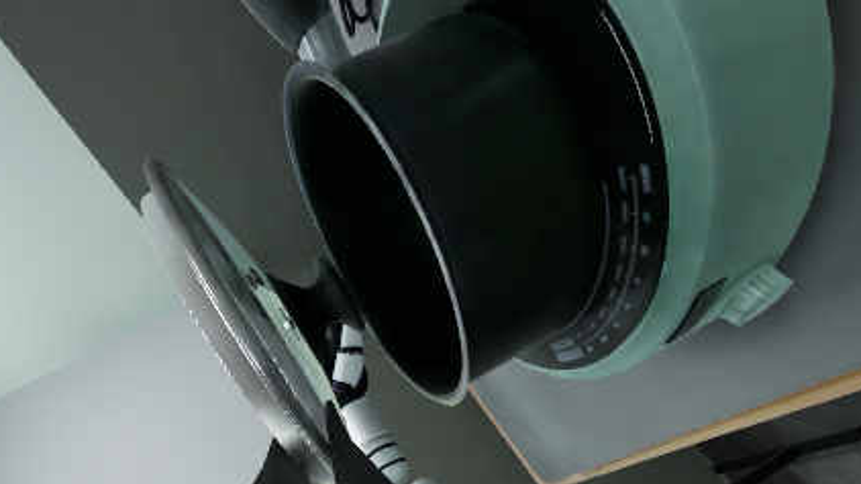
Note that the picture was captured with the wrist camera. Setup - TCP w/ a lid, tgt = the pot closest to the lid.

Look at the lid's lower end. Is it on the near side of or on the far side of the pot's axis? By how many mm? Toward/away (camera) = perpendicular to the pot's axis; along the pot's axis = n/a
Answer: Can't tell exactly from this view: probably between 5.0 mm to the near side and 14.0 mm to the far side. A closer look or another angle would help.
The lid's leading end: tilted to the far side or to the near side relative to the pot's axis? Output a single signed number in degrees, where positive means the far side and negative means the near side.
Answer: -2
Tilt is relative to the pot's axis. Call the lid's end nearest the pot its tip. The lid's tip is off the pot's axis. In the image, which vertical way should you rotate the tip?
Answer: Down
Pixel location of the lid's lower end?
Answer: (346,290)
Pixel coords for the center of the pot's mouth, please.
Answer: (368,260)
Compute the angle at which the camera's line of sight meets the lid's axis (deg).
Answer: 81
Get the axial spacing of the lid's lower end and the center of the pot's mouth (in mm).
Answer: 19.3
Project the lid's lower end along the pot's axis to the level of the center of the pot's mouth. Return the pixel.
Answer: (376,275)
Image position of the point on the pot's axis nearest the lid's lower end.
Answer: (338,275)
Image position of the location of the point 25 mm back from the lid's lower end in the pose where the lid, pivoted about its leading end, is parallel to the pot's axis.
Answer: (307,311)
